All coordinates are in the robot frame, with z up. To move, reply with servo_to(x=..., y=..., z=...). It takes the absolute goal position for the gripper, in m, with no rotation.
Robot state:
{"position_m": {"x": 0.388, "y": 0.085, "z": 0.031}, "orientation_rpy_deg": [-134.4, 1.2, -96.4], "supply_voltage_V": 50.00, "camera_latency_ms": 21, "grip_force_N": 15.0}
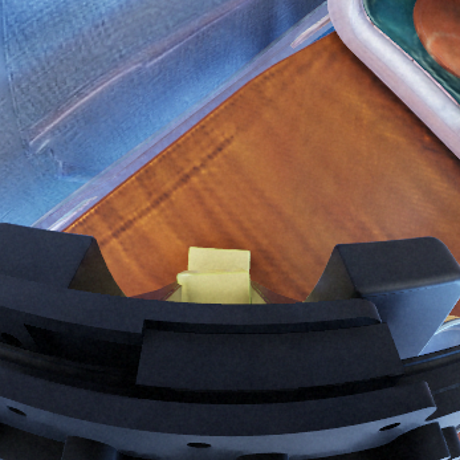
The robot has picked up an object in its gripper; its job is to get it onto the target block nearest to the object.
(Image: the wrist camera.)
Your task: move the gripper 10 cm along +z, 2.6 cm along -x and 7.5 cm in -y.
servo_to(x=0.362, y=0.010, z=0.131)
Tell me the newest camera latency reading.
21 ms
